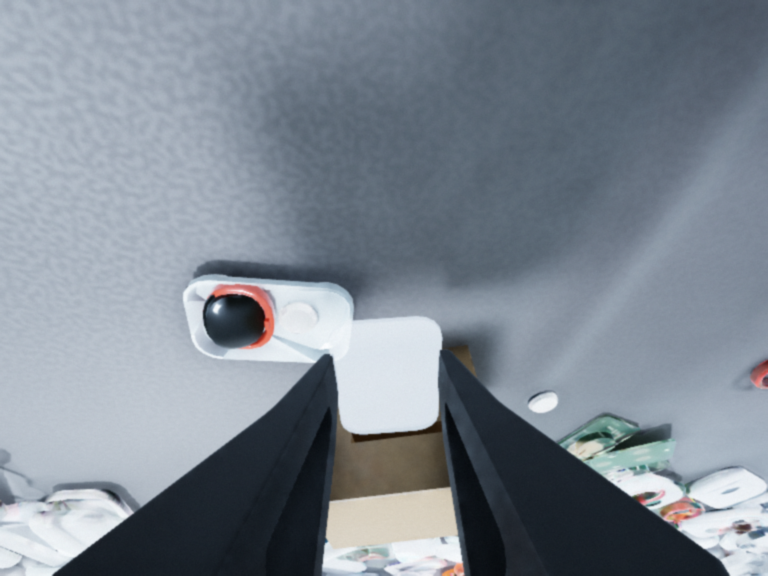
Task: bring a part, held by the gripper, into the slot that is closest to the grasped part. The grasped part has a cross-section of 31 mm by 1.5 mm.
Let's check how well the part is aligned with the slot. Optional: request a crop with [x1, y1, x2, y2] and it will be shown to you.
[270, 290, 470, 490]
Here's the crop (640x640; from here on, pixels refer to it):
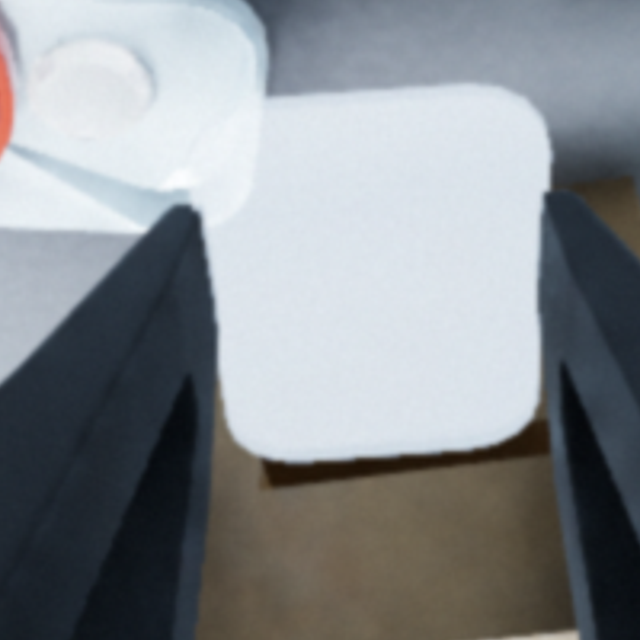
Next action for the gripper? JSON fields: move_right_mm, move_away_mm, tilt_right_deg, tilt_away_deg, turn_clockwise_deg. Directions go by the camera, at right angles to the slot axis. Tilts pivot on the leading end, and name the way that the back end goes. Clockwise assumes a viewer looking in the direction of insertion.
{"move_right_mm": 3.3, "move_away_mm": -0.4, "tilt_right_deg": -6, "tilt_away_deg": -5, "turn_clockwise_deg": 1}
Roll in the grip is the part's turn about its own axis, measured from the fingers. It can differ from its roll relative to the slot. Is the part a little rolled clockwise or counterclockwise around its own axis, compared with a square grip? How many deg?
counterclockwise, 3°
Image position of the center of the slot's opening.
[418, 452]
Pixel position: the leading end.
[385, 449]
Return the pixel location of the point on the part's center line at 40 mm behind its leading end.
[369, 160]
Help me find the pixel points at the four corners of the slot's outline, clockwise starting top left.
[259, 455], [575, 415], [582, 450], [259, 490]
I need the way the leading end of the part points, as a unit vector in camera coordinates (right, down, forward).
[0.04, 0.82, 0.57]
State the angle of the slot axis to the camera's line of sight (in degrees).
30°
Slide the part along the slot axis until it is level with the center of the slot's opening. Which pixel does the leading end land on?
[387, 457]
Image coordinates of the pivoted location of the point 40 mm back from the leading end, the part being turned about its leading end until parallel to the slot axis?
[324, 196]
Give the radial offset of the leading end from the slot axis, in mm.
3 mm
